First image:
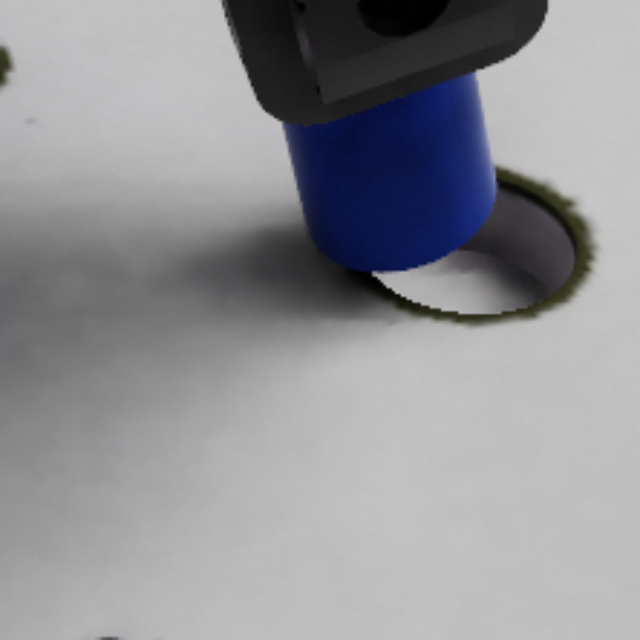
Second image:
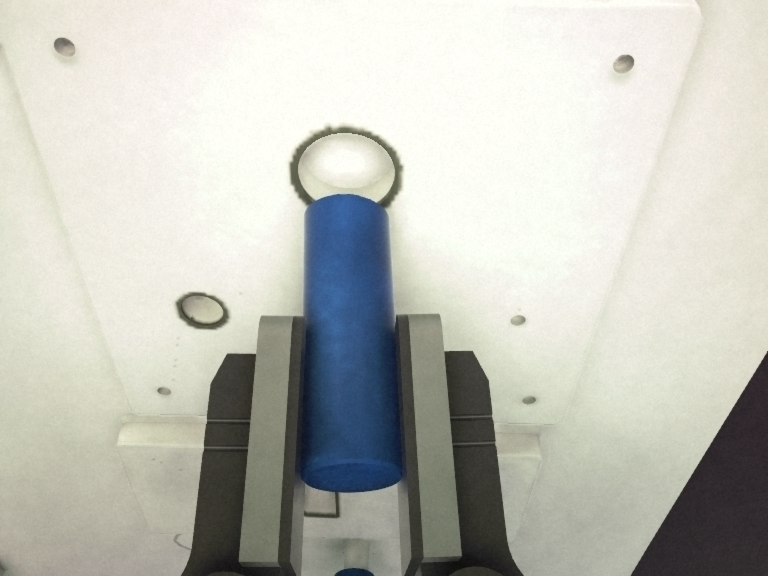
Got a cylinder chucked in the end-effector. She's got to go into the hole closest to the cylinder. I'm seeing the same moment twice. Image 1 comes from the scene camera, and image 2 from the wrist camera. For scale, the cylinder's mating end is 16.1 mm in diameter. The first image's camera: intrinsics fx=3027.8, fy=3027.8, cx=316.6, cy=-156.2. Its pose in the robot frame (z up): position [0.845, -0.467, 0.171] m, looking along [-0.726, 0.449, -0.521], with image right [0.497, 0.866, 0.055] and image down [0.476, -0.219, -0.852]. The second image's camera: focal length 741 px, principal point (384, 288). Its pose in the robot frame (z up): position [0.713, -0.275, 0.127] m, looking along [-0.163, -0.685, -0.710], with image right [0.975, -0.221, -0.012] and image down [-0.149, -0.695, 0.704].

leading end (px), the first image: (402, 206)
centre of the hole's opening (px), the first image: (466, 240)
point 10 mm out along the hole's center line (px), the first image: (476, 142)
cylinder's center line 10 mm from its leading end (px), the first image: (383, 116)
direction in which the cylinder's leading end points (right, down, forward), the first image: [0.17, 0.77, 0.61]
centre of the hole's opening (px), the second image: (346, 175)
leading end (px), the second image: (346, 216)
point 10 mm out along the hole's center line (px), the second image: (343, 209)
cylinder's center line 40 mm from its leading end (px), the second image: (350, 422)
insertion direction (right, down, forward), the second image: [0.01, -0.70, 0.71]
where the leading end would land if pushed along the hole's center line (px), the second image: (348, 201)
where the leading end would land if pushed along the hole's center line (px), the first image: (398, 252)
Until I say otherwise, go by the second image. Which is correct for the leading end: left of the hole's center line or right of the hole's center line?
right
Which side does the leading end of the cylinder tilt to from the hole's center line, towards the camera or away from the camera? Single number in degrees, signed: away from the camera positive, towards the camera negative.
-14
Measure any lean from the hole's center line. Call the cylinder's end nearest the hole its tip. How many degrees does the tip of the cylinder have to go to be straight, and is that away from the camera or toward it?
14°, away from the camera
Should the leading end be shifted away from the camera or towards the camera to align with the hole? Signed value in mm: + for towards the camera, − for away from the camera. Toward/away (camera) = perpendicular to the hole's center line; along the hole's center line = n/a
6
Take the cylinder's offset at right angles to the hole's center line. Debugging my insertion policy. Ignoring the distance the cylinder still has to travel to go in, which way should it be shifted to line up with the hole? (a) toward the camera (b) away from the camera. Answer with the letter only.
a
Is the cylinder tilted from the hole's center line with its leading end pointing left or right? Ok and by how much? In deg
left, 4°
